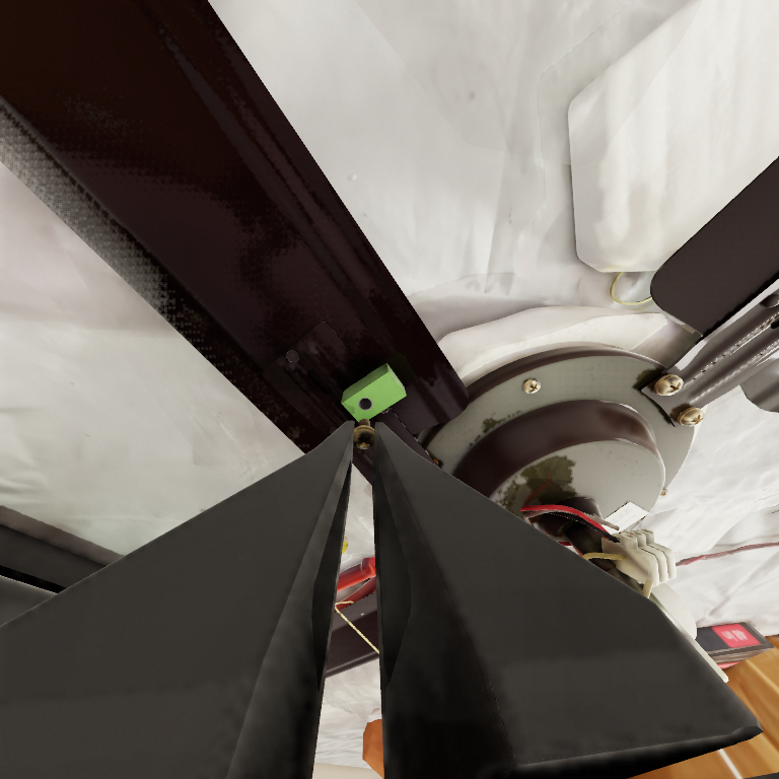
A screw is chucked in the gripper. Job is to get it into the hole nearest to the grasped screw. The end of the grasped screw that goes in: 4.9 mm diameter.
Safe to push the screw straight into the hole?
Not yet. Shift the screw 5 mm towards the camera. Then slide it straight in.
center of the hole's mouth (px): (365, 404)
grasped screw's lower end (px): (364, 422)
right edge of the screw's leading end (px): (370, 422)
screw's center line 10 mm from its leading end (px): (363, 437)
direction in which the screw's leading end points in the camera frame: [-0.07, -0.45, 0.89]
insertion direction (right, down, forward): [-0.07, -0.43, 0.90]
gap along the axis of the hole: 7 mm
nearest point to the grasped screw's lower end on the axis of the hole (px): (365, 412)
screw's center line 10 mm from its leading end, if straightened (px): (363, 436)
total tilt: 1 degree
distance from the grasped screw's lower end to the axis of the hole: 5 mm
